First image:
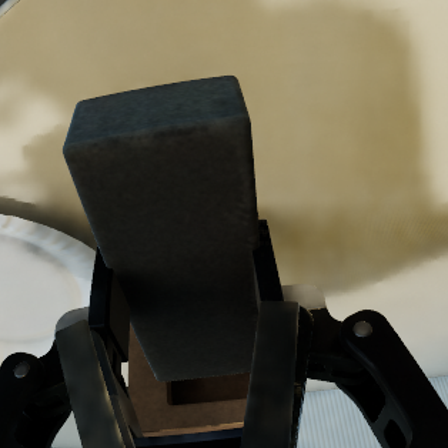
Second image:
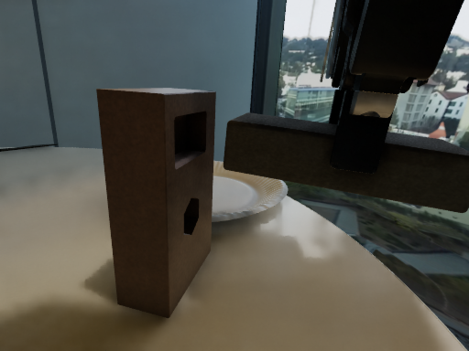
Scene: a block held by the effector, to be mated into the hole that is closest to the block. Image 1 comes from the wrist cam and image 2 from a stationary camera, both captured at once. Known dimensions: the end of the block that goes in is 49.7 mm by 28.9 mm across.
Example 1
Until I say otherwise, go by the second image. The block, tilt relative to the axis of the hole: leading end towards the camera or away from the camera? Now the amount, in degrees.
Towards, 1 degree

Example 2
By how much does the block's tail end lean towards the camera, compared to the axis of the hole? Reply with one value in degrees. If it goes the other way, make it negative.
-1

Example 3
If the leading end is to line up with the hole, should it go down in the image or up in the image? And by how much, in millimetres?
Down, 3 mm

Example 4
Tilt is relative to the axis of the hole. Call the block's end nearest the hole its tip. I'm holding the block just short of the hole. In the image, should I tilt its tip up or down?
Down

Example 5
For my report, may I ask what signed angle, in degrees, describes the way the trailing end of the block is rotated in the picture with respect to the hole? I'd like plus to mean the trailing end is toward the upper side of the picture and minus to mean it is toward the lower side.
-3°

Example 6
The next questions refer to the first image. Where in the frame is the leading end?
[208, 352]

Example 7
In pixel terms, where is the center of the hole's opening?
[215, 374]

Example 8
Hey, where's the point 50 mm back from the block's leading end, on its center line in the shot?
[193, 282]

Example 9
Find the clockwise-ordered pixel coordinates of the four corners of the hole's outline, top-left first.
[165, 353], [261, 342], [269, 395], [166, 407]

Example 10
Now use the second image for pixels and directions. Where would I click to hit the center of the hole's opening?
[192, 137]

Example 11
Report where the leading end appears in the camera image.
[234, 137]

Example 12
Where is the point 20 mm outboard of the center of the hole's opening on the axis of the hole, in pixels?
[221, 140]

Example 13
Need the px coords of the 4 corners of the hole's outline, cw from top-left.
[174, 117], [206, 109], [205, 151], [174, 170]

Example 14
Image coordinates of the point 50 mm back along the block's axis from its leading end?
[315, 150]

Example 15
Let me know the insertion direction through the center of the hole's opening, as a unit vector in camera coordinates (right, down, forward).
[-0.96, -0.13, 0.23]

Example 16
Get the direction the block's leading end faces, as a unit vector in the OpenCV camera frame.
[-0.96, -0.18, 0.20]

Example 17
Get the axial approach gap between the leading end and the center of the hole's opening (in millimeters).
29 mm

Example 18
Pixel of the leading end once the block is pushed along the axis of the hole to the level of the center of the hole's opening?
[192, 133]

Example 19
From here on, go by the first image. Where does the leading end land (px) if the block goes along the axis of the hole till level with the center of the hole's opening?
[214, 378]

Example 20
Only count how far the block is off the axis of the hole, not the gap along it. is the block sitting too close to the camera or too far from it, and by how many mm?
too close to the camera, 2 mm
